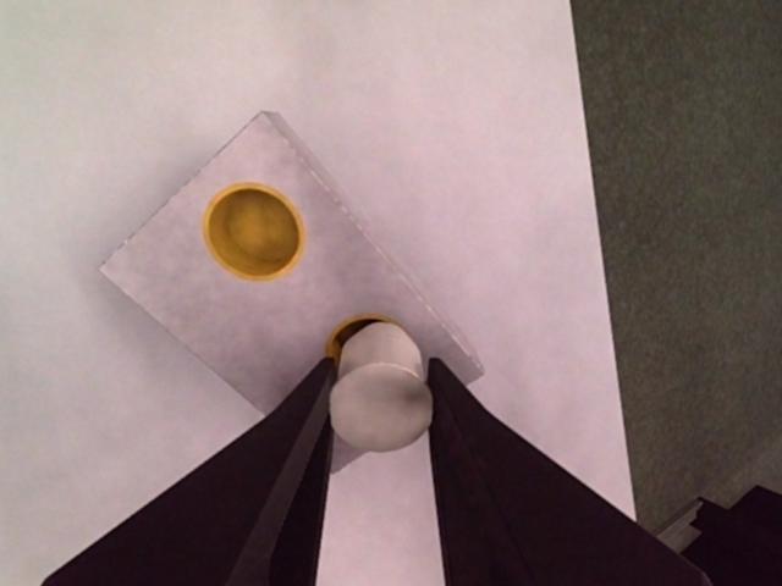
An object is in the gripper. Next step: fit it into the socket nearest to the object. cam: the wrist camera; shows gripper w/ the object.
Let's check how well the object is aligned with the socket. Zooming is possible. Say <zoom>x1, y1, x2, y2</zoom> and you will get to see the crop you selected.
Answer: <zoom>310, 260, 480, 430</zoom>
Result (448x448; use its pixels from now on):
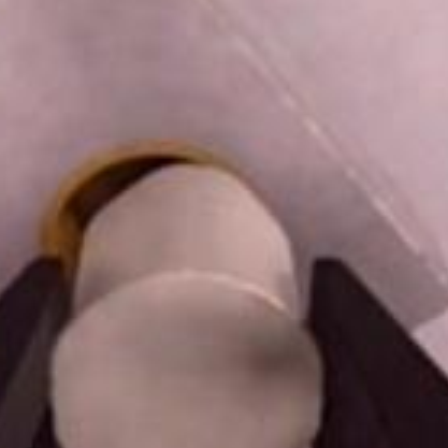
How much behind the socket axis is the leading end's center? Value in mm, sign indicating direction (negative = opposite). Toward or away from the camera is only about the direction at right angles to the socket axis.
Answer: 0.0
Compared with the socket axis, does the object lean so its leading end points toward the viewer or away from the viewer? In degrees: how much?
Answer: 1° away
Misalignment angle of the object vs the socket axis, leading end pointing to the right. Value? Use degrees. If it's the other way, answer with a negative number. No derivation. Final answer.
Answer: 0
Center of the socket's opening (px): x=156, y=248
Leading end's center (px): x=186, y=259
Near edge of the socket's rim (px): x=157, y=154
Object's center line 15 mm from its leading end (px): x=185, y=331
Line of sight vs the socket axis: 30°
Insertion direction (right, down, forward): [-0.03, -0.37, 0.93]
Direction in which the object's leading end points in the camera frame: [-0.02, -0.36, 0.93]
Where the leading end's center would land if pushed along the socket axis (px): x=186, y=249
